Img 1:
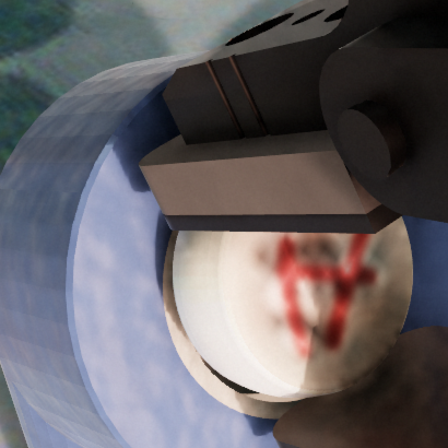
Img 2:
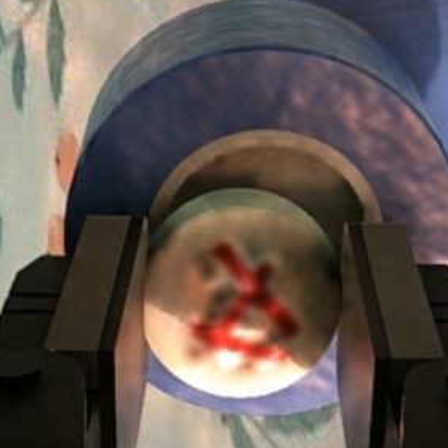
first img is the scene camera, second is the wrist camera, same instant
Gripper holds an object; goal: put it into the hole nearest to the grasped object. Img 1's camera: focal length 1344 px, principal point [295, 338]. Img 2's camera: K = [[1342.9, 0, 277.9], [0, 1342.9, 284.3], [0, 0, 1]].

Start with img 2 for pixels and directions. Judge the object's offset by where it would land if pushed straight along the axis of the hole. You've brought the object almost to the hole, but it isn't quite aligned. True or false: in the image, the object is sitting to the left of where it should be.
True
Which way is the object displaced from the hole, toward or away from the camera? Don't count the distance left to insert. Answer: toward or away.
away
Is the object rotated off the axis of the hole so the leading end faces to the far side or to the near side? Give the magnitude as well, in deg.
6.5° to the far side
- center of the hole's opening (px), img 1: [288, 281]
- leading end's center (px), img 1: [266, 273]
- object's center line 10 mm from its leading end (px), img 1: [326, 273]
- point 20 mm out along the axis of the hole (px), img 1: [398, 297]
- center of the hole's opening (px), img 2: [265, 243]
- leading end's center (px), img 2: [239, 279]
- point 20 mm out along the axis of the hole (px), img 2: [271, 313]
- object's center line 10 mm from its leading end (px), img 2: [240, 306]
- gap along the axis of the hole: 3.2 mm
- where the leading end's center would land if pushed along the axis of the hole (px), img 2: [239, 269]
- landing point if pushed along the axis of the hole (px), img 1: [251, 271]
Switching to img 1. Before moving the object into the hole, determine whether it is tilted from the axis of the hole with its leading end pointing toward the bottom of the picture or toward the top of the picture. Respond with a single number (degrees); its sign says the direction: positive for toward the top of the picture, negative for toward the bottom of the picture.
-4.6
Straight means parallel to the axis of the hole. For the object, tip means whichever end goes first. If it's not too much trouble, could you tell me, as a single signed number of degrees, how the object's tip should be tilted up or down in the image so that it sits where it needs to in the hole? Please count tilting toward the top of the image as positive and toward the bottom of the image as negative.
+4.6°
